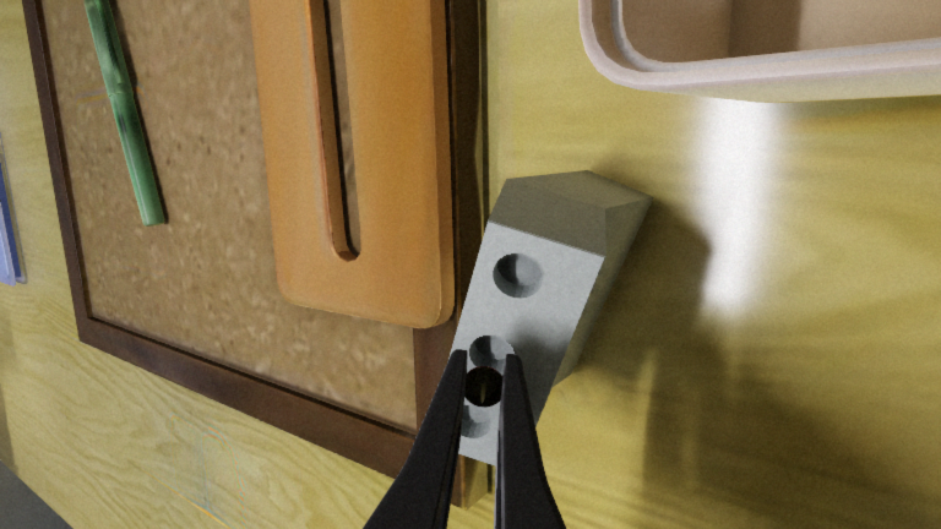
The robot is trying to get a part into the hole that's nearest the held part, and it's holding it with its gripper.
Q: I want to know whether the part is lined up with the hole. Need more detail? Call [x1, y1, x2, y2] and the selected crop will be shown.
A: [460, 310, 590, 440]
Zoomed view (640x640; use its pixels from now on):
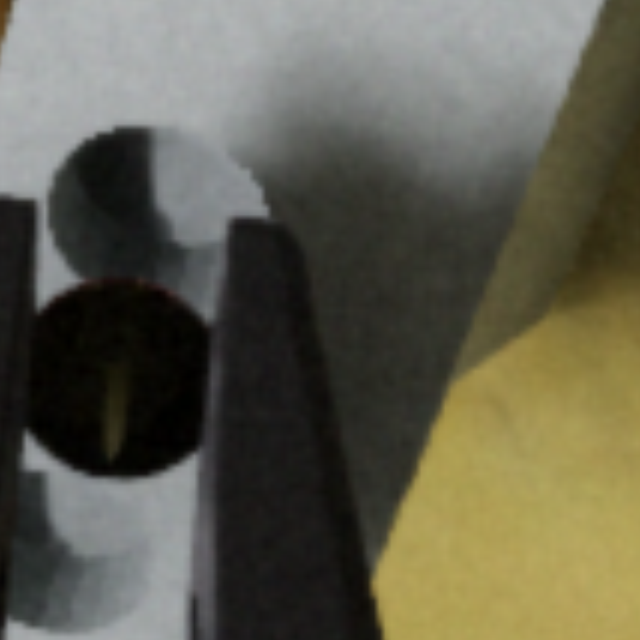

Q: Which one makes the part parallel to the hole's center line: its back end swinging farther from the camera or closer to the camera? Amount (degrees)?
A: farther, 15°

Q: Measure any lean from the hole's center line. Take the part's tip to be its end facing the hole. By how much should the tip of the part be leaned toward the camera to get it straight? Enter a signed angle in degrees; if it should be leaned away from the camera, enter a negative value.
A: 15°

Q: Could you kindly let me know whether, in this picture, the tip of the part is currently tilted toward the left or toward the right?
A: The tip is tilted toward the left.

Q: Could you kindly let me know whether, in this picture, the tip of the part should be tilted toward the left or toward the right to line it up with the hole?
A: The tip should be tilted toward the right.

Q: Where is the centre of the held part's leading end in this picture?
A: (120, 359)

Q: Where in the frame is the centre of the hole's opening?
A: (158, 221)

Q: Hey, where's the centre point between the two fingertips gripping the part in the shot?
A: (129, 258)

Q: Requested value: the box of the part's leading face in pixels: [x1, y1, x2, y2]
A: [22, 267, 218, 450]

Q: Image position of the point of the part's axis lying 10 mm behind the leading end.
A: (111, 450)

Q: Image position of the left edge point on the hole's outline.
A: (48, 189)

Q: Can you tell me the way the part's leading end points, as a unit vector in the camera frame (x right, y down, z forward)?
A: [0.06, -0.23, 0.97]

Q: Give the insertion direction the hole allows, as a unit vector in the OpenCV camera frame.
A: [0.20, -0.45, 0.87]

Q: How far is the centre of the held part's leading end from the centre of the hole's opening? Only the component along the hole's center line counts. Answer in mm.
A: 11.5 mm

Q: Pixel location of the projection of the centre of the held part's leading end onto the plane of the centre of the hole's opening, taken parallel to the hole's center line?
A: (156, 226)
